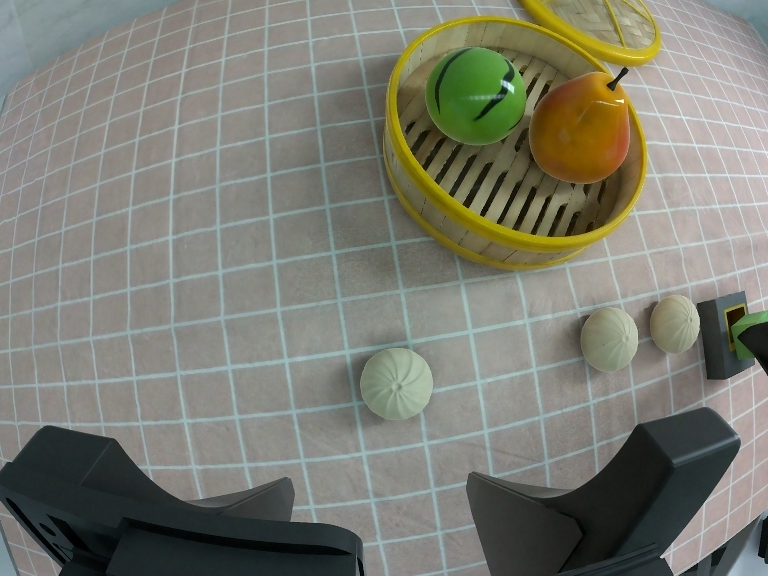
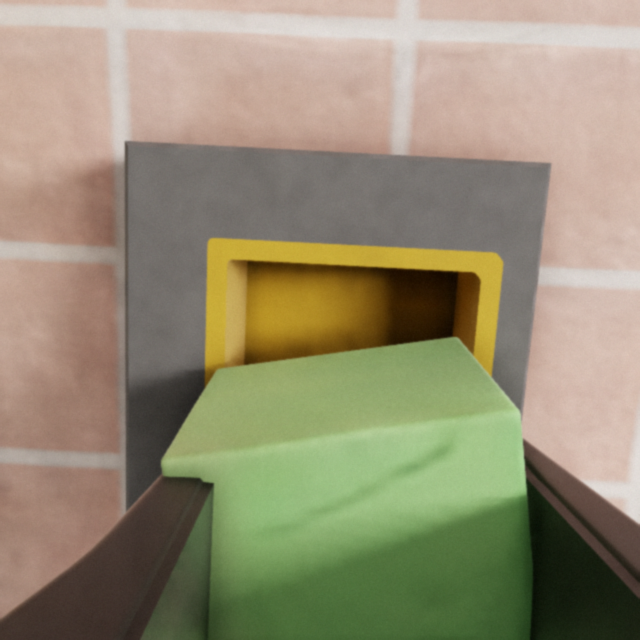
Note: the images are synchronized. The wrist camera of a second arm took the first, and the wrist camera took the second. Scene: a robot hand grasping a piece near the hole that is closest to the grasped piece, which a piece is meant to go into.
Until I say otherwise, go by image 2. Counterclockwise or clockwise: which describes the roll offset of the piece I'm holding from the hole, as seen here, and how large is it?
Counterclockwise, 11°.

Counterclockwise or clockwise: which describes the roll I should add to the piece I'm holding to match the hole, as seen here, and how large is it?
Clockwise, 11°.

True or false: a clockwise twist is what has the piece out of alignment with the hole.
False

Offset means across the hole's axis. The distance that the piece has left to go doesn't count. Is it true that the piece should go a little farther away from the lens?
No

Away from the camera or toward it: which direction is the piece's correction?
Toward the camera.

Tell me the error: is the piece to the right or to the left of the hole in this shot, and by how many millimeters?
To the right, 1.0 millimeters

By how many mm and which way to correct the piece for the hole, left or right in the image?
1.0 mm left

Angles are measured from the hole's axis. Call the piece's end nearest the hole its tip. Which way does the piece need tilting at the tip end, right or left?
Right

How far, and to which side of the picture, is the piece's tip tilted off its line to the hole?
3° to the left
